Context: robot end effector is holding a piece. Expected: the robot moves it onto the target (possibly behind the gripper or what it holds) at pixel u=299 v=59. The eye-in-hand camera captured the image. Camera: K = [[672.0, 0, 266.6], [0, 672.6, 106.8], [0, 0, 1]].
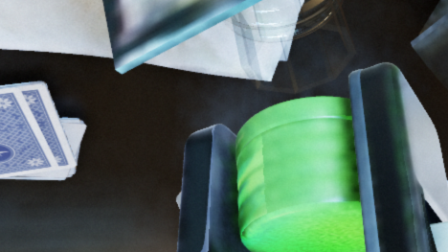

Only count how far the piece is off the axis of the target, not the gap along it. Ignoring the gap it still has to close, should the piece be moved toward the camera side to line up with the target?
Yes
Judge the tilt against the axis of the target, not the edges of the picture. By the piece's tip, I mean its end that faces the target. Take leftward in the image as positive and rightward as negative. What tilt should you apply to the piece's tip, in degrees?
8°
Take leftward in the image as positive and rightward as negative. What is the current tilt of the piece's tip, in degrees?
-8°
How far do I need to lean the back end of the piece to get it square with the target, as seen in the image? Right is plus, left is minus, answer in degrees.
8°
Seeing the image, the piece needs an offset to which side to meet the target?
The right
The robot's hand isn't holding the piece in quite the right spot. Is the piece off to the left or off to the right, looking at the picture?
It's off to the left.
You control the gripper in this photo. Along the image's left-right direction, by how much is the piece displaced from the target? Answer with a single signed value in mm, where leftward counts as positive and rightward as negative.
+1 mm
